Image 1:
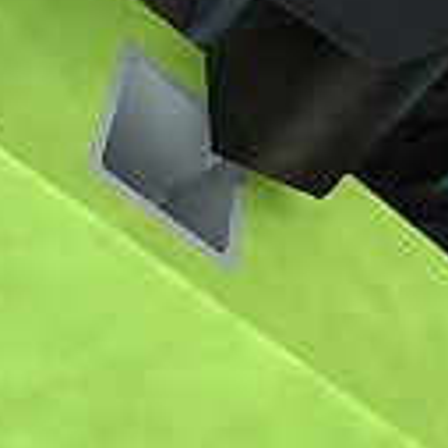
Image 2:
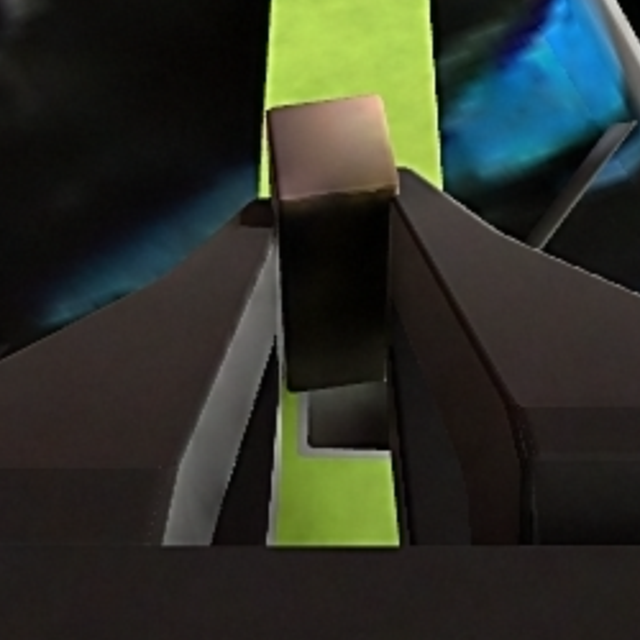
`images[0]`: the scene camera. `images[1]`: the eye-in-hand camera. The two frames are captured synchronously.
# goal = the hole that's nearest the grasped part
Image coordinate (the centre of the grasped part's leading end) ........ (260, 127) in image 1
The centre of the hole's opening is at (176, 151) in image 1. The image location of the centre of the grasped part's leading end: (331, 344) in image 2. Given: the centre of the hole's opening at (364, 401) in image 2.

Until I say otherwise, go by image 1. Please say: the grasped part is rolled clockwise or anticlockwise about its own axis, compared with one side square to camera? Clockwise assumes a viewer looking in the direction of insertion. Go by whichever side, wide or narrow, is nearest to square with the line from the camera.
anticlockwise
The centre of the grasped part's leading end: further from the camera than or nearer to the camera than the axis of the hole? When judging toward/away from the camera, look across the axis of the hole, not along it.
further
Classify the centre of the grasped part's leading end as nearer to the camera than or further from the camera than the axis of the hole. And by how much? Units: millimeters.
further, 5.4 mm
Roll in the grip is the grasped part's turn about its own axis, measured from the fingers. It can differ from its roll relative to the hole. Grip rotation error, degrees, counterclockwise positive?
+8°
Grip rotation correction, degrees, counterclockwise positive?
-8°
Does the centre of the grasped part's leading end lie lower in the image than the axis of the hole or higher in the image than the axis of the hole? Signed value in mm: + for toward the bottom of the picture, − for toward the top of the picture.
2.3
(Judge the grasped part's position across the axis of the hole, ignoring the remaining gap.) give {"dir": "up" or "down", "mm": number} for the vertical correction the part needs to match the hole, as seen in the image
{"dir": "up", "mm": 2.3}
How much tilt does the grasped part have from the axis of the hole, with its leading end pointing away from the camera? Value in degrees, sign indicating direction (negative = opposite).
3
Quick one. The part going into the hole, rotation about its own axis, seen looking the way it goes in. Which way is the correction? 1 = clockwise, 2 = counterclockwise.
1
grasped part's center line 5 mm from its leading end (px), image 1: (299, 82)
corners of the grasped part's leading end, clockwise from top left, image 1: (200, 53), (305, 102), (323, 205), (207, 156)
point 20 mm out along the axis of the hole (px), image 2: (372, 284)
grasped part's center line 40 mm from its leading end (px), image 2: (330, 145)
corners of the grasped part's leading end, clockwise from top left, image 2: (275, 308), (372, 294), (388, 381), (287, 396)
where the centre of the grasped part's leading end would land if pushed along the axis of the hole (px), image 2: (330, 363)
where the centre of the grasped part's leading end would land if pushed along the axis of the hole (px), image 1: (227, 152)
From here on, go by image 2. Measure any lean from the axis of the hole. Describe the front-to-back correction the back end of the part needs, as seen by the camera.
Leaning away from the camera
